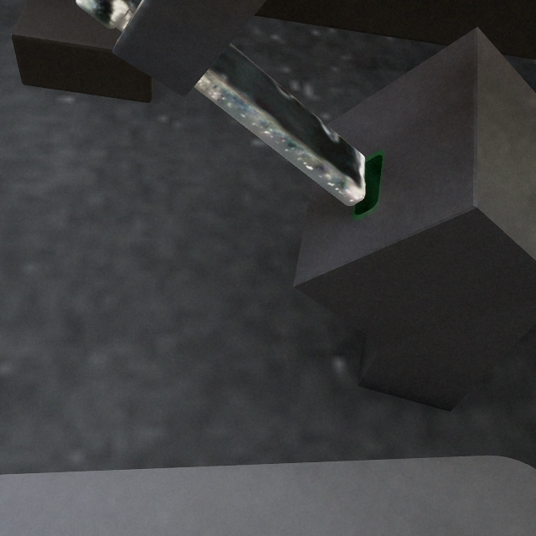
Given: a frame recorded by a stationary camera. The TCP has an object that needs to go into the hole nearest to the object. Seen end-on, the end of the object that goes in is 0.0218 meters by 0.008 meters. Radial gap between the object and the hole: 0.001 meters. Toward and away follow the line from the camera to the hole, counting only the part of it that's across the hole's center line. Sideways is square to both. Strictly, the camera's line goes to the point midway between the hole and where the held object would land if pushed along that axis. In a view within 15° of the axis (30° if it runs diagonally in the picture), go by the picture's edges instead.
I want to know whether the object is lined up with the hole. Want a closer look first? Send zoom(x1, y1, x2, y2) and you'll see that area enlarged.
zoom(160, 0, 420, 260)
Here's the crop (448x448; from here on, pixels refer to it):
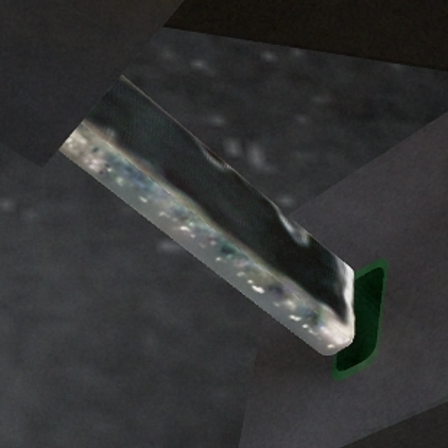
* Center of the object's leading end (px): (344, 316)
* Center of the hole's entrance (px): (360, 318)
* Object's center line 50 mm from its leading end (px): (148, 158)
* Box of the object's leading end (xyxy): [329, 270, 359, 363]
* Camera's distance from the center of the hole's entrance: 21.8 cm
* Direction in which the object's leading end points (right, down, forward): [0.74, 0.48, 0.46]
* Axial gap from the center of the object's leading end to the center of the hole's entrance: 2.2 mm
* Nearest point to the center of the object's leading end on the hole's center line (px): (352, 312)
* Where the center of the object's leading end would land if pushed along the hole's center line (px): (352, 322)
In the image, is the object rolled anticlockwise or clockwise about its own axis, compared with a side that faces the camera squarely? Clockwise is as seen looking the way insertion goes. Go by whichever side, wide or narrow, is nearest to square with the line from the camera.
Clockwise
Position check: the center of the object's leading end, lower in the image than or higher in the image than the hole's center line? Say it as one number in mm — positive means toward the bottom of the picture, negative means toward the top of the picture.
+1.6
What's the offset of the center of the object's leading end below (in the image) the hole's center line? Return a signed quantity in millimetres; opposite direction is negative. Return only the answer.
+1.6
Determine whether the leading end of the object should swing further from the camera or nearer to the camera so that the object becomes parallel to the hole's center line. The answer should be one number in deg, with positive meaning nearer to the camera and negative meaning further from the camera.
-1.1
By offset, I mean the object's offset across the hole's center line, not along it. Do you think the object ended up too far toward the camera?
No
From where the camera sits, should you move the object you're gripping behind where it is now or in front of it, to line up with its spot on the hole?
In front
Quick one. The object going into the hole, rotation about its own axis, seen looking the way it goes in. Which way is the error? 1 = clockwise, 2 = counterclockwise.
2
